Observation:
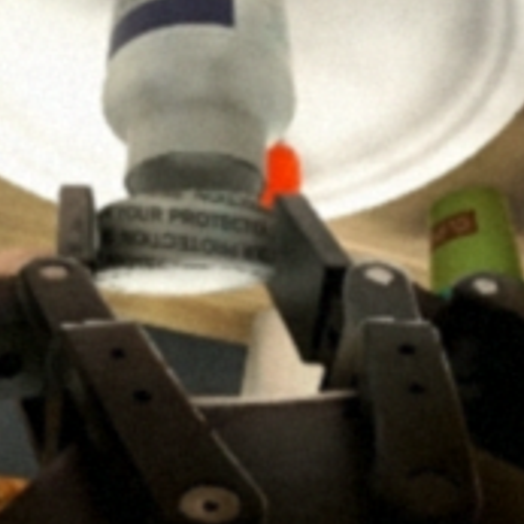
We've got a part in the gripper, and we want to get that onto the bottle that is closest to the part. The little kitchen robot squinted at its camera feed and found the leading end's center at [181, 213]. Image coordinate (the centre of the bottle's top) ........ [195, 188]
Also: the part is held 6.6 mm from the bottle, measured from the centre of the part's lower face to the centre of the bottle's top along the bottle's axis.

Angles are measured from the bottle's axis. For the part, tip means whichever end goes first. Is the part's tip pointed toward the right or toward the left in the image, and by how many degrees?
Toward the left, 4°
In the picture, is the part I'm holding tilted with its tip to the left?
Yes
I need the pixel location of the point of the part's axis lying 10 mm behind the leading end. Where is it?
[182, 258]
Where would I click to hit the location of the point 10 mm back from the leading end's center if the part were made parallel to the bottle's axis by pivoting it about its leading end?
[178, 255]
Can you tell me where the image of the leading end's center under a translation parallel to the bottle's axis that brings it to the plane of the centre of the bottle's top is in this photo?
[182, 186]
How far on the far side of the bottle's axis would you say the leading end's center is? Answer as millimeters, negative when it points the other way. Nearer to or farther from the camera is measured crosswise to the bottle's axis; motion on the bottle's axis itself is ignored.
-0.5
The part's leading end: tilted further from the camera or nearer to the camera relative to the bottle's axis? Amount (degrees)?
12° nearer
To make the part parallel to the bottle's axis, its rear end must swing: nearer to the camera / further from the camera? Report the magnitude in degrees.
12° nearer
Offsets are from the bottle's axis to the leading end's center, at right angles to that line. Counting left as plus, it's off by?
2.8 mm
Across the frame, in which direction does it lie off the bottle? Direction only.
left
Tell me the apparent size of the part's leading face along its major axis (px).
179
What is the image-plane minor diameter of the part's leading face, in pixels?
45
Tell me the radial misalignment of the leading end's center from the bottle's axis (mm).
2.9
